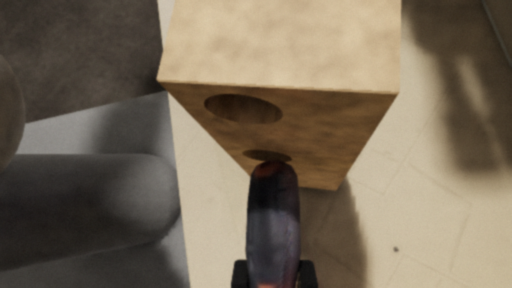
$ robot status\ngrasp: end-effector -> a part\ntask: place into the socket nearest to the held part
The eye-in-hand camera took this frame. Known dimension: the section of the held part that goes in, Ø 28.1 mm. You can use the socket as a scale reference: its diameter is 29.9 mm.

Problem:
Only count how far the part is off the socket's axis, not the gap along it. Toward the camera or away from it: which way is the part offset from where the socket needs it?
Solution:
Toward

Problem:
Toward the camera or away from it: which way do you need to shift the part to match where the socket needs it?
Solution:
Away

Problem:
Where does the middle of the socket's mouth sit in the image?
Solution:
[266, 156]

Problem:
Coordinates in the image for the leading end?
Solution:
[273, 161]

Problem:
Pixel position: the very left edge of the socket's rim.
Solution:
[241, 153]

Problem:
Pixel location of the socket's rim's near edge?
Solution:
[267, 150]

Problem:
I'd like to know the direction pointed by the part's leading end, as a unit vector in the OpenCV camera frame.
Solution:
[0.01, -0.97, 0.26]

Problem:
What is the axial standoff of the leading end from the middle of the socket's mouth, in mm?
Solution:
5.2

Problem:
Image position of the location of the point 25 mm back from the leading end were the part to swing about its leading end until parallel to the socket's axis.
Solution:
[268, 206]

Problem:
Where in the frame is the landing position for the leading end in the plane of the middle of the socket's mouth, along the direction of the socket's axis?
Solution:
[274, 151]
